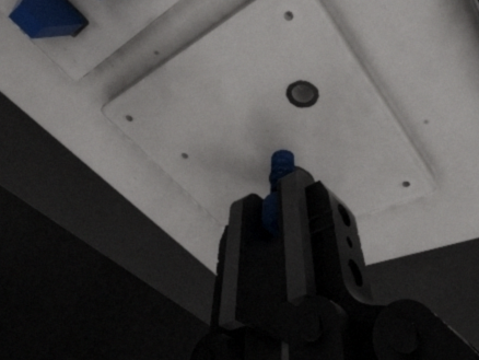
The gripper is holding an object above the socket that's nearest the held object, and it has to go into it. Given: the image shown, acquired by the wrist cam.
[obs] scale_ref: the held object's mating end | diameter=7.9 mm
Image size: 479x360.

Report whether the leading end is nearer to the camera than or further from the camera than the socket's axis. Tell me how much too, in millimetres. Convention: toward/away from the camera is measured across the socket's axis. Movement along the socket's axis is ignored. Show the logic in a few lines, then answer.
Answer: Leading end at (282, 157), socket at (302, 94)
Gap along the axis ≈ 29.3 mm
Pushed straight in, it lands at (295, 109)
Its miss has a component of 16.2 px further from the camera
Scale that way ≈ 2.07 px/mm
Offset = 16.2 / 2.07 = 7.8 mm
So: further, 7.8 mm

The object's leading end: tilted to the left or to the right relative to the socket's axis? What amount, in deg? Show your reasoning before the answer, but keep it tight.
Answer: Leading end at (282, 157)
10 mm back along its center line: (282, 178)
If it were straight, that would be at (277, 177)
The difference has a component of 5.8 px to the right
At about 3.07 px/mm, that's 5.8 / 3.07 = 1.9 mm
Its rear end leans asin(1.9 / 10) = 11° that way, so its leading end points to the left
So: left, 11 degrees

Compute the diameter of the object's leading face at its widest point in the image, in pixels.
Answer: 23 px

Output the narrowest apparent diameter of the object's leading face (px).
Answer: 16 px

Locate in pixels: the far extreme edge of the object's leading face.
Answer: (280, 165)

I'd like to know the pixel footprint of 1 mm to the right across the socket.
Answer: 2.5

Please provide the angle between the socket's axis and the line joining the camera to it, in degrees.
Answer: 33 degrees

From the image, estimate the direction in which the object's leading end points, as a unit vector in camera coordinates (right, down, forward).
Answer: [-0.01, -0.64, 0.77]

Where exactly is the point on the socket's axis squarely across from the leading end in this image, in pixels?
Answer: (290, 141)
